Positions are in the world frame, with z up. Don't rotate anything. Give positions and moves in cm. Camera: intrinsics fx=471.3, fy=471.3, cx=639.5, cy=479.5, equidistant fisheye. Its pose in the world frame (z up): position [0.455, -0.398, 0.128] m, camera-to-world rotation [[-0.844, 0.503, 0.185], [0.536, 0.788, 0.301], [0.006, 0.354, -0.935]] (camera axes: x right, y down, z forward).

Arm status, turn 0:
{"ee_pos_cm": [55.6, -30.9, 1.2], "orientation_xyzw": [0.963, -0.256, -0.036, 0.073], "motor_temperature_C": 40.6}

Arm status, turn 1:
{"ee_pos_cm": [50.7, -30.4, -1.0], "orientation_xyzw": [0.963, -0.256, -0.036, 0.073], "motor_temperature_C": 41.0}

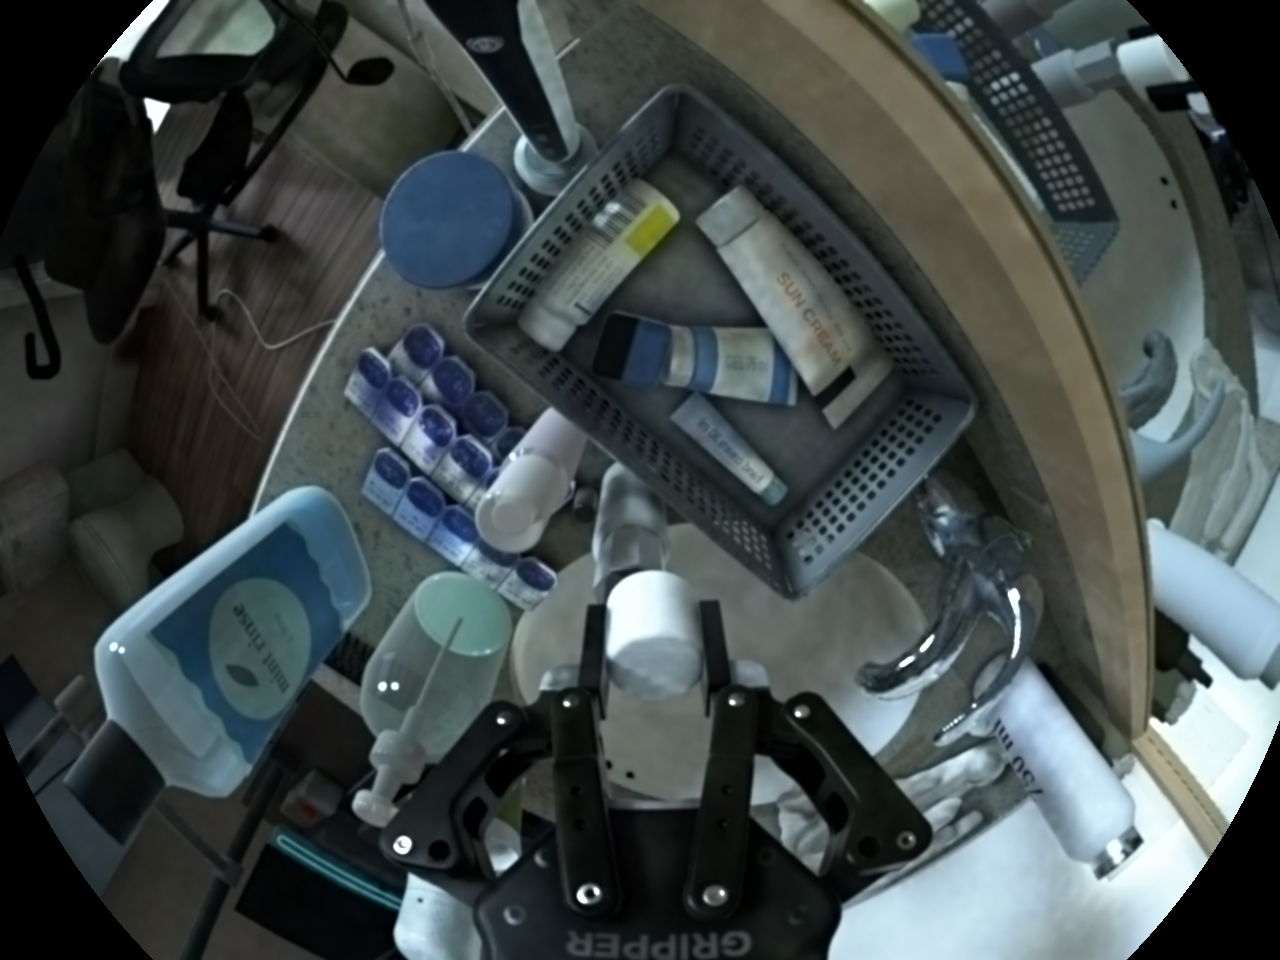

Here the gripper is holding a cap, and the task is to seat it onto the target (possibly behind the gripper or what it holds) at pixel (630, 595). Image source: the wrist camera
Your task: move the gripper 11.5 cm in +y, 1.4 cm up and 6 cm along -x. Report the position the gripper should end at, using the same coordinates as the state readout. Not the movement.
[44.7, -18.9, 0.4]

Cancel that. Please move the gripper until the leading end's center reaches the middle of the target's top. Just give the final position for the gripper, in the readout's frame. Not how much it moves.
[51.3, -31.1, -1.3]

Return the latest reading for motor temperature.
41.0 C
